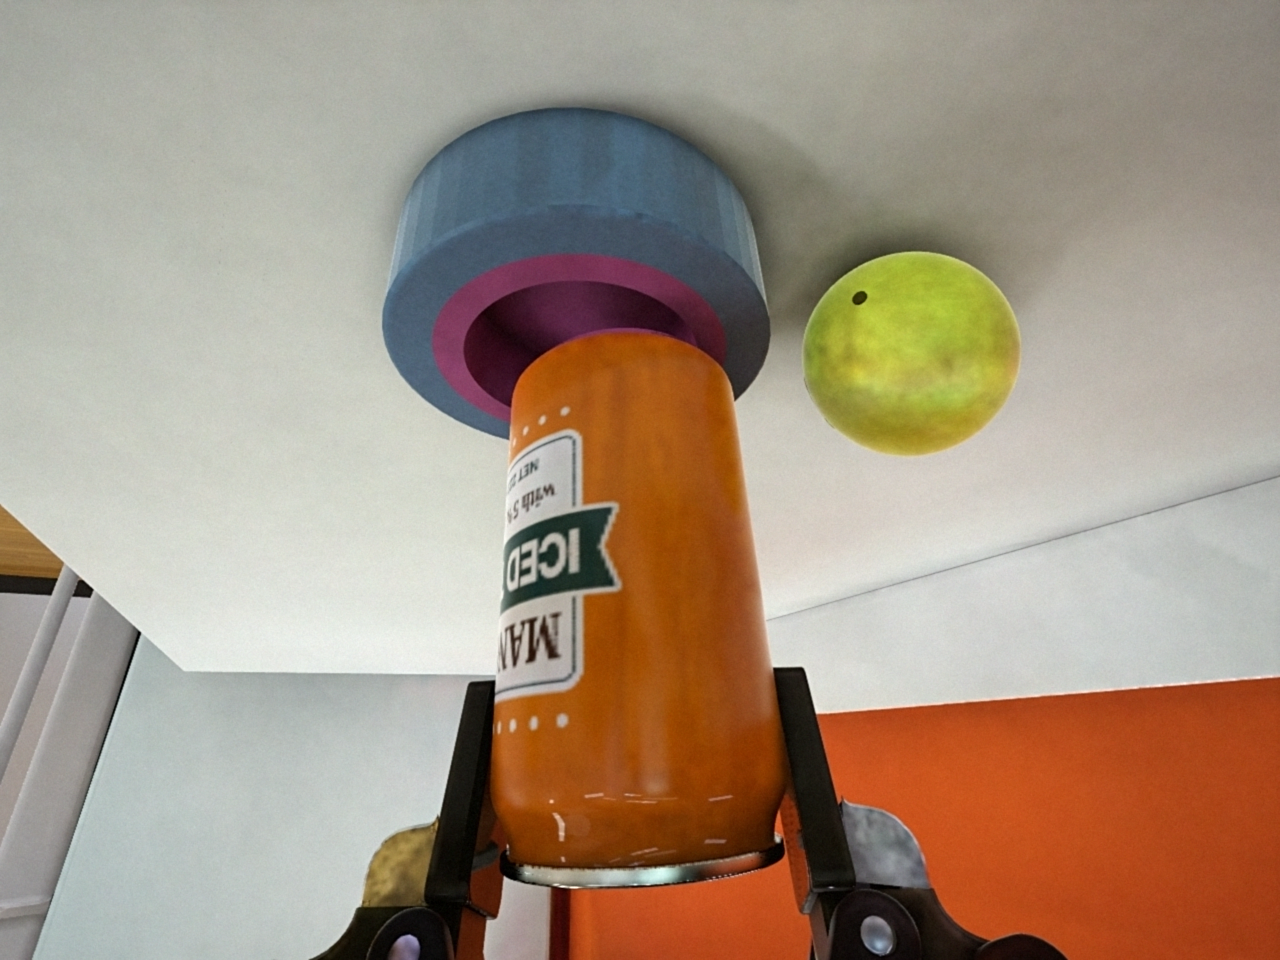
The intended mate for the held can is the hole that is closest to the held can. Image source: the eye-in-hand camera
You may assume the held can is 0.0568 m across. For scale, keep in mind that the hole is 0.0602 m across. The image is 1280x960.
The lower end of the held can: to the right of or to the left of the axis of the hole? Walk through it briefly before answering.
Leading end at (622, 387), hole at (582, 365)
Gap along the axis ≈ 4.8 mm
Pushed straight in, it lands at (621, 372)
Its miss has a component of 38.8 px to the right
Scale that way ≈ 3.76 px/mm
Offset = 38.8 / 3.76 = 10.3 mm
Final answer: right
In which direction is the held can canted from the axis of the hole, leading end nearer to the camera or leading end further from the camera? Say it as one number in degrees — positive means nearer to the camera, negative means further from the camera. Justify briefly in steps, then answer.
If it were straight, the held can would be seen about 56° from end-on
It's seen about 55° from end-on
Its rear end leans 56 - 55 = 1° nearer to the camera, so its leading end points further from the camera
Final answer: -1
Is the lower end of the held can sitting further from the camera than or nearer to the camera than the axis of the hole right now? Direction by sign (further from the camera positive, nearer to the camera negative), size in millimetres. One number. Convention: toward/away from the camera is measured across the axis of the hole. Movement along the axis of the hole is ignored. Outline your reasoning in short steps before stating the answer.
Leading end at (622, 387), hole at (582, 365)
Gap along the axis ≈ 4.8 mm
Pushed straight in, it lands at (621, 372)
Its miss has a component of 7.7 px further from the camera
Scale that way ≈ 2.24 px/mm
Offset = 7.7 / 2.24 = 3.4 mm
Final answer: 3.4
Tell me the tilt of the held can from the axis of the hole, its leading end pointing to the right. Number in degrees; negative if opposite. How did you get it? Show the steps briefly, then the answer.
Leading end at (622, 387)
50 mm back along its center line: (630, 569)
If it were straight, that would be at (629, 570)
The difference has a component of 0.9 px to the right
At about 4.37 px/mm, that's 0.9 / 4.37 = 0.2 mm
Its rear end leans asin(0.2 / 50) = 0° that way
Final answer: 0
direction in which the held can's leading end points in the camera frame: [-0.05, -0.90, 0.43]
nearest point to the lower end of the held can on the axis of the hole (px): (583, 380)
